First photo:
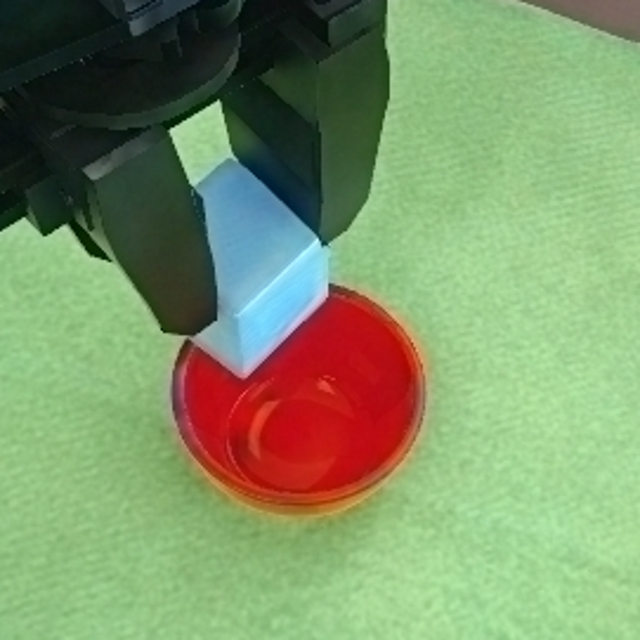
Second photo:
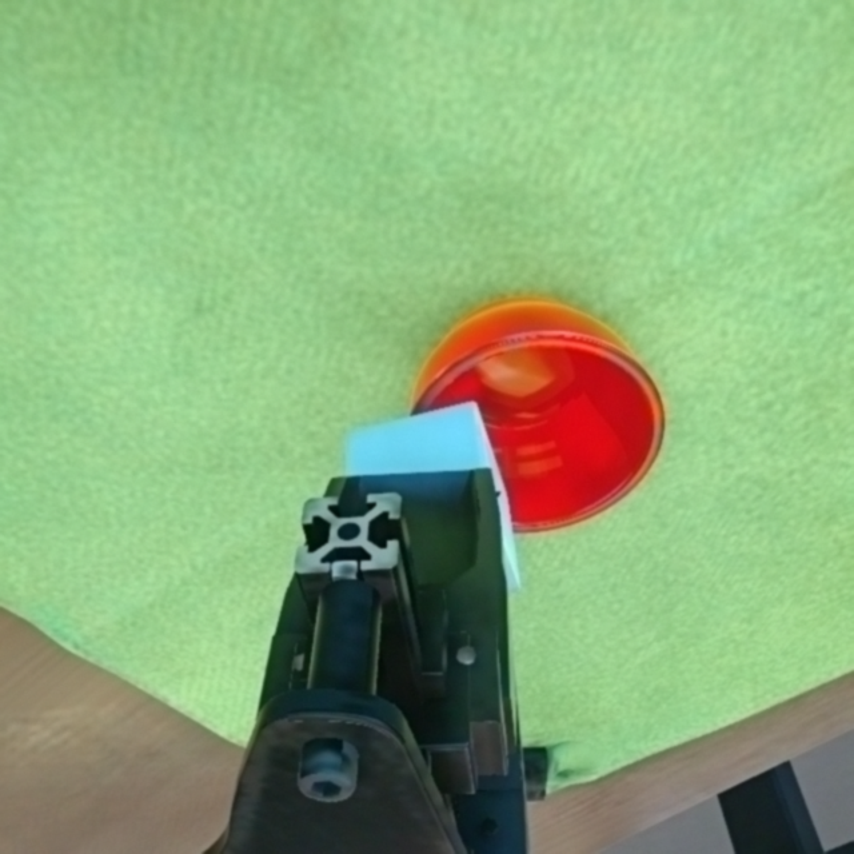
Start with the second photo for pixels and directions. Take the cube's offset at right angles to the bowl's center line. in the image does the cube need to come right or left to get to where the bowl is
right
